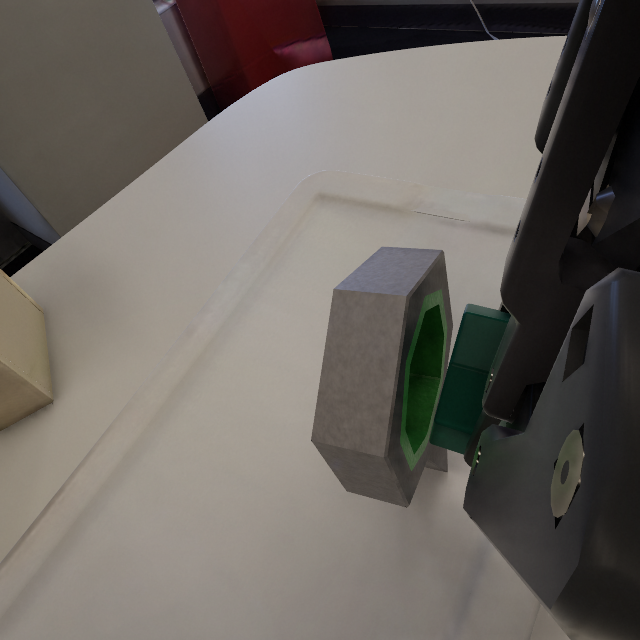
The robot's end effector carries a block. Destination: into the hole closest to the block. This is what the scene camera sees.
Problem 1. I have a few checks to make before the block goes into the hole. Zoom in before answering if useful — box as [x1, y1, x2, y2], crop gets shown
[320, 250, 580, 510]
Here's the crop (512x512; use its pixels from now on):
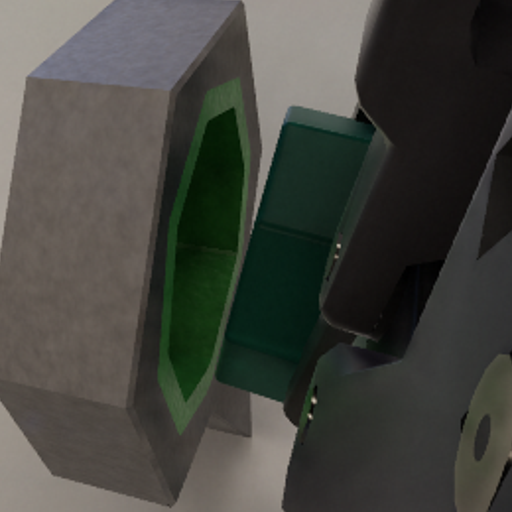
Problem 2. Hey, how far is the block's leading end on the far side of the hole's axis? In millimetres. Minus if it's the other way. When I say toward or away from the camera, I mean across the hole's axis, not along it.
2.2
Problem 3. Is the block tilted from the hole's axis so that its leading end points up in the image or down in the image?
Up
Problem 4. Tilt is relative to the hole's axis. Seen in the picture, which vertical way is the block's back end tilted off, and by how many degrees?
Down, 7°
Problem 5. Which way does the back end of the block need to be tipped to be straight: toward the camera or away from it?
The back end needs to be tipped toward the camera.
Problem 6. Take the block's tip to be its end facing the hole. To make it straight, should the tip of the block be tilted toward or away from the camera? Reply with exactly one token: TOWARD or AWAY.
AWAY
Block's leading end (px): (250, 238)
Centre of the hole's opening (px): (210, 250)
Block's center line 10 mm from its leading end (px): (322, 259)
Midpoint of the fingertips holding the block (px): (395, 292)
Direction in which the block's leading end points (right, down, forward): [-0.93, -0.25, 0.27]
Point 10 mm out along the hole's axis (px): (283, 262)
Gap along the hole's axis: 4.8 mm
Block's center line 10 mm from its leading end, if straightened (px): (324, 250)
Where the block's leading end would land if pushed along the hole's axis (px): (216, 233)
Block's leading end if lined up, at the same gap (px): (244, 256)
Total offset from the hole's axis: 3.4 mm
